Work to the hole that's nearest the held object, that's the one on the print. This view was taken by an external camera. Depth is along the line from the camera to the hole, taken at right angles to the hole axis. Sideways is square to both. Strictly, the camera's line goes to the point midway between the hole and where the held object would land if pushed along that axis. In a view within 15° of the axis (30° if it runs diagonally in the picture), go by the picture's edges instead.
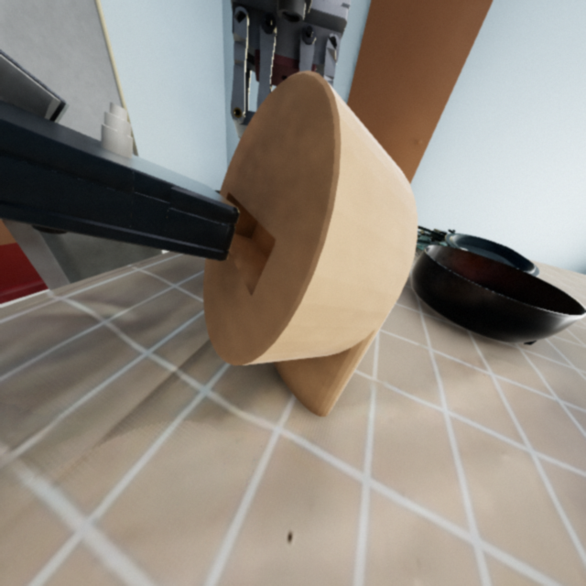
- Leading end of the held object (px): (216, 215)
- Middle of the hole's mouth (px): (237, 231)
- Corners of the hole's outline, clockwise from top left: (228, 191), (276, 240), (251, 296), (217, 227)
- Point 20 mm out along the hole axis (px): (175, 211)
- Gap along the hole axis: 6.9 mm
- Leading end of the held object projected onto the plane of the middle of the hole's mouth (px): (234, 221)
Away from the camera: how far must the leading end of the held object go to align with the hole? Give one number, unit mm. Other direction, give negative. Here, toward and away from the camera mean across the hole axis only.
-6.9
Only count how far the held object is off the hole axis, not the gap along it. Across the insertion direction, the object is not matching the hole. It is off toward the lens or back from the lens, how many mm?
Back from the lens, 6.9 mm.
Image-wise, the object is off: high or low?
High
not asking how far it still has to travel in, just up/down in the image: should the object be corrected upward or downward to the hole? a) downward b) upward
a
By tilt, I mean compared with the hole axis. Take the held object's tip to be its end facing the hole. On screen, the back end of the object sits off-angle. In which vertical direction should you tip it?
Up
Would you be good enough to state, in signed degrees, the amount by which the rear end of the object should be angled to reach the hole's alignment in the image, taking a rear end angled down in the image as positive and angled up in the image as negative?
-2°
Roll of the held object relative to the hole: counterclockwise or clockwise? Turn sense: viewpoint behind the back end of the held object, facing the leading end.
Counterclockwise
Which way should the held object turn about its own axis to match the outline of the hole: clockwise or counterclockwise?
Clockwise
